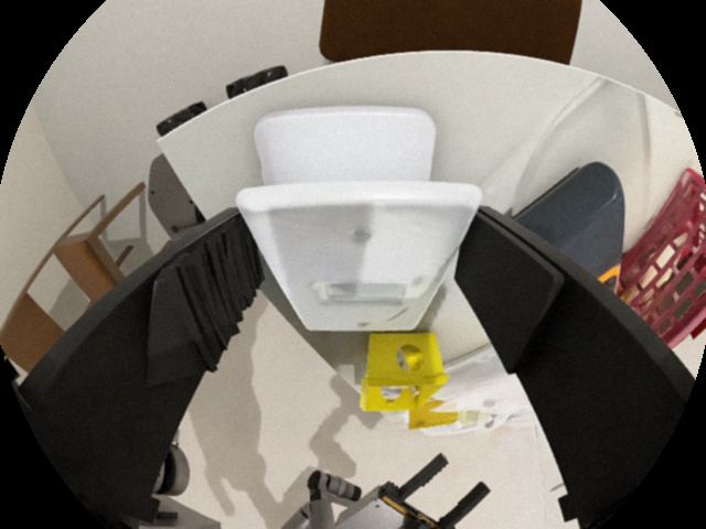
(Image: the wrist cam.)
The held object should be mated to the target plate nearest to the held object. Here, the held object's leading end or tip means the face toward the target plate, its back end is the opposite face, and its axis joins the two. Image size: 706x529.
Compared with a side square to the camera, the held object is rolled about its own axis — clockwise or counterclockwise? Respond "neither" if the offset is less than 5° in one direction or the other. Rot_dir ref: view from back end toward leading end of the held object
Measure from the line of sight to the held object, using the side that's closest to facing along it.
neither
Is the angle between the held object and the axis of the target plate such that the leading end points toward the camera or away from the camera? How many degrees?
toward, 11°
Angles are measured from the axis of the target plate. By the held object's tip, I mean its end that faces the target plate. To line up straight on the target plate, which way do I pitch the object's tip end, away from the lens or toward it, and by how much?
Away from the lens, 11°
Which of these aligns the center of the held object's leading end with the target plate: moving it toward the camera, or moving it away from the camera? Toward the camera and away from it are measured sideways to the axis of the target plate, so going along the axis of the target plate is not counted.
toward
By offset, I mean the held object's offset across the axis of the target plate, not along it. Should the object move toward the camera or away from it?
toward
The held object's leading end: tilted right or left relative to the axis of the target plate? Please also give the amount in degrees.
left, 1°
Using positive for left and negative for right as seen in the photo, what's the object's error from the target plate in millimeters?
-6 mm
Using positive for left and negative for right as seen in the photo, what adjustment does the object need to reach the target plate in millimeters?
+6 mm
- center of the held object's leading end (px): x=360, y=282
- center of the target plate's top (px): x=347, y=239
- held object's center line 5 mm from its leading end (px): x=360, y=292
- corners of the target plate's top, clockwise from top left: x=249, y=120, x=439, y=114, x=403, y=310, x=298, y=309
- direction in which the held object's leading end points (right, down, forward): [0.00, -0.84, 0.55]
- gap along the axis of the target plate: 17 mm
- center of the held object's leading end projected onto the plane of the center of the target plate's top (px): x=360, y=255
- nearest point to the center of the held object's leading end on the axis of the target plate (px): x=346, y=265
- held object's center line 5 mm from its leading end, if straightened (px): x=360, y=290
